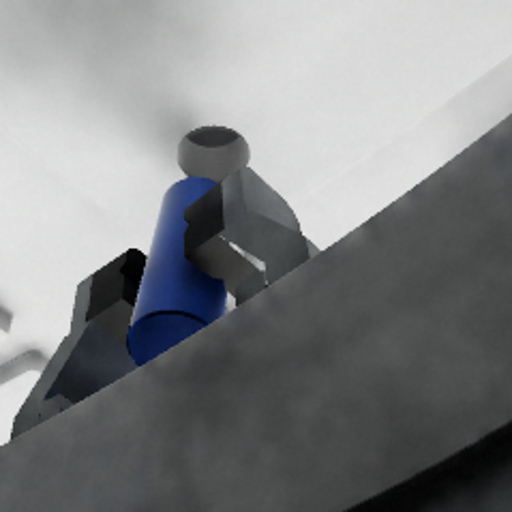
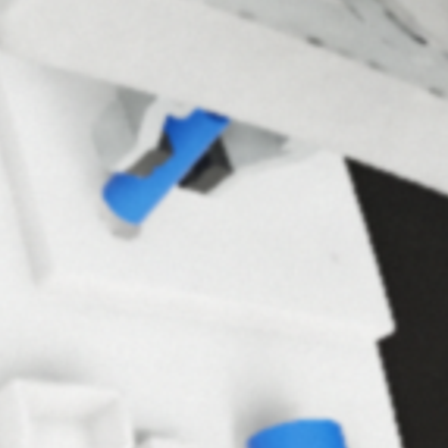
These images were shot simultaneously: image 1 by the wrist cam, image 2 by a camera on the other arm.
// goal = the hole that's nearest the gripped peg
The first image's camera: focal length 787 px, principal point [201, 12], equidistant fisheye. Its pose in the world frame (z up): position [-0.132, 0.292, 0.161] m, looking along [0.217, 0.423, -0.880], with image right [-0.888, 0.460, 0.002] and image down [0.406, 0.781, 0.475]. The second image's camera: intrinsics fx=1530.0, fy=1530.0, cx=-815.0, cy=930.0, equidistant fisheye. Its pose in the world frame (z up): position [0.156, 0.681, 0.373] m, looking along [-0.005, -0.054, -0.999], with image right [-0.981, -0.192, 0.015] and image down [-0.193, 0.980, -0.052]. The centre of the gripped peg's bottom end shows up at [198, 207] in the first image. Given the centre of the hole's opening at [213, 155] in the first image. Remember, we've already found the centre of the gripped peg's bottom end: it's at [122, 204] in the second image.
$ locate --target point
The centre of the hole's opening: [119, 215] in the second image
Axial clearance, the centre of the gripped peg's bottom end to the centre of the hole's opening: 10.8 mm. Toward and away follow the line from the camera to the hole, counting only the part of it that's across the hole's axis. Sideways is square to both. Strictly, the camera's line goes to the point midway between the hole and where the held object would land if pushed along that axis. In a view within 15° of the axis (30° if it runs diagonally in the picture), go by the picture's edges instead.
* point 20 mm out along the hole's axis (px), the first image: [214, 214]
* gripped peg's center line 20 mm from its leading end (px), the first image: [189, 257]
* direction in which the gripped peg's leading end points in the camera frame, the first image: [0.08, -0.27, 0.96]
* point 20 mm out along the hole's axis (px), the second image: [153, 186]
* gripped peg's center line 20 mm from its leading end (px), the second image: [157, 163]
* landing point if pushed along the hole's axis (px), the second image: [104, 219]
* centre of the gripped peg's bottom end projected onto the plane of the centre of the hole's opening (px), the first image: [198, 176]

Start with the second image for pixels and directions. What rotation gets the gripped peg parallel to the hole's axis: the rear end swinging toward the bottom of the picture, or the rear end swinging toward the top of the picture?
down

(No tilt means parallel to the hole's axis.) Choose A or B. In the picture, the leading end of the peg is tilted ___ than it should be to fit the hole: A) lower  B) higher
A

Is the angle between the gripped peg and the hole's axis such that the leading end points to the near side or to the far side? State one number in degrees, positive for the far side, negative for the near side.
-11.3

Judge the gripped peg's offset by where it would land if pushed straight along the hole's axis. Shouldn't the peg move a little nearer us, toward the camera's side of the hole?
No
